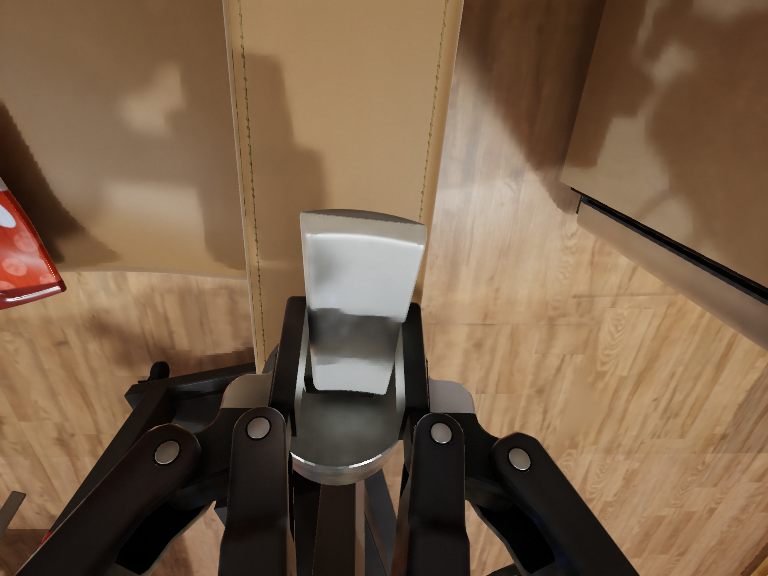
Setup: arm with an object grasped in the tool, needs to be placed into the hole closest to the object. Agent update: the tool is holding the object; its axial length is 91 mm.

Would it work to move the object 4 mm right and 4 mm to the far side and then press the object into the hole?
No. That move goes the wrong way. Tilt the object's back end 3.8° to the near side, pivoting on its leading end. Shift the object 4 mm left and 4 mm to the far side. Then guide it straight in.
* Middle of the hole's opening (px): [340, 382]
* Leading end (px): [350, 384]
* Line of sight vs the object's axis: 24.5°
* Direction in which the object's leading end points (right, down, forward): [-0.10, 0.62, 0.78]
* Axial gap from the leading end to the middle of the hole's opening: 9 mm
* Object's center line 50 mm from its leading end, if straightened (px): [355, 326]
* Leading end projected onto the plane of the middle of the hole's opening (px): [349, 391]
